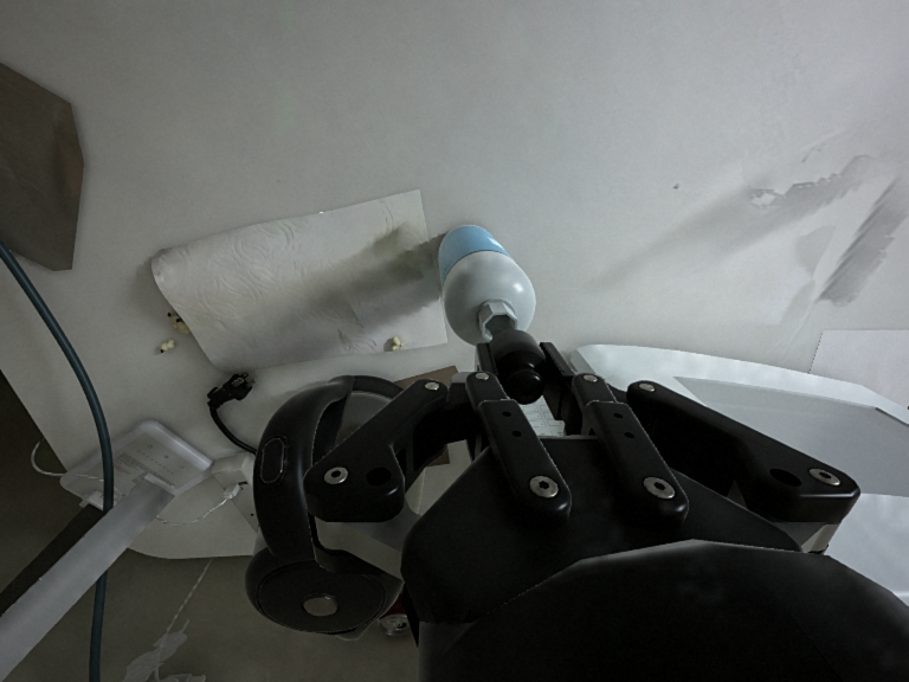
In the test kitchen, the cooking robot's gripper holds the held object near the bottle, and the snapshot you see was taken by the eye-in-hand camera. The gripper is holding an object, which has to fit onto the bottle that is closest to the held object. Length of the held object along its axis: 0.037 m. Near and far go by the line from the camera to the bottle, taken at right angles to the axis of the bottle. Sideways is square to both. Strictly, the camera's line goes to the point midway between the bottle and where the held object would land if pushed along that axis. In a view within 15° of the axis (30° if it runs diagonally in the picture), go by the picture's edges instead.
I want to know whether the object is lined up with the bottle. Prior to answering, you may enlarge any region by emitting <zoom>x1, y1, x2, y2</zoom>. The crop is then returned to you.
<zoom>430, 270, 570, 410</zoom>
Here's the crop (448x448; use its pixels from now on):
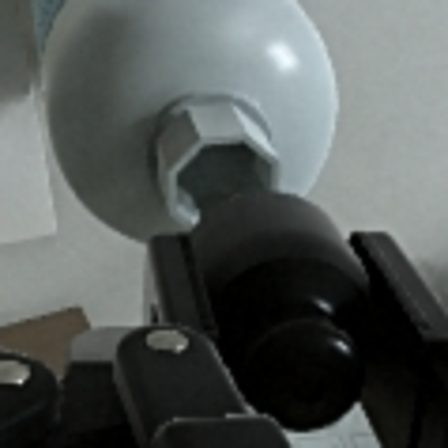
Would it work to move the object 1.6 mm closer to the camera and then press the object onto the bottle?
Not yet. That move goes the wrong way. Tilt the object's tail end 5.2 degrees farther from the camera, pivoting on its leading end. Move the object 1.6 mm farther from the camera. Then slide it straight on.
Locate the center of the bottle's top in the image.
(224,188)
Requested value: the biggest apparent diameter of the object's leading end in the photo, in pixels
174
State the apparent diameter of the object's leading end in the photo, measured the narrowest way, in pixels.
155
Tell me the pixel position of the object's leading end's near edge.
(228,195)
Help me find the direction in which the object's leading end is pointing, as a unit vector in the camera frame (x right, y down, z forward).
[-0.02, -0.39, 0.92]
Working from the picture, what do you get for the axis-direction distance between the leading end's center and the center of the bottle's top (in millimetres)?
33.4
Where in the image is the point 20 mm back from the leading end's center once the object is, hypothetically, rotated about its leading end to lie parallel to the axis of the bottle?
(290,337)
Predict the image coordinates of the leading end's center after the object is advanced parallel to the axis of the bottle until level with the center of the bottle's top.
(221,181)
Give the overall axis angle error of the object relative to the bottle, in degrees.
5.2
